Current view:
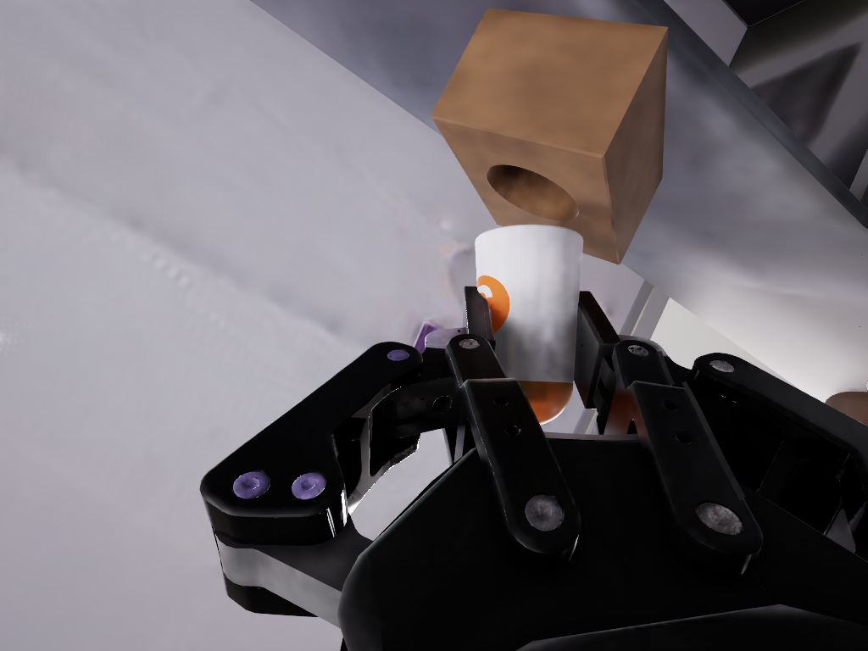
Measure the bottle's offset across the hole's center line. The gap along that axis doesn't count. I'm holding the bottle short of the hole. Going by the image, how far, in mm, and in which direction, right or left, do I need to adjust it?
6.1 mm, left
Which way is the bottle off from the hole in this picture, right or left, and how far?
Right, 6.1 mm
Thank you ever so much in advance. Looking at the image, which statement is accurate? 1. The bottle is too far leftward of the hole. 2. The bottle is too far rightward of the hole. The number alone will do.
2
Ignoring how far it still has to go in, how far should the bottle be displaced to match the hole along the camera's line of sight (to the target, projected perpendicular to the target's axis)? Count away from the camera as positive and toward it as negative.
+14.8 mm
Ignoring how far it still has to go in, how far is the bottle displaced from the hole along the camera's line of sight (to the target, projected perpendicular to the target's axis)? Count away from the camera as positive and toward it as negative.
-14.8 mm
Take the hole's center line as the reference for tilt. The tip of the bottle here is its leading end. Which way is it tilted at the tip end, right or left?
left
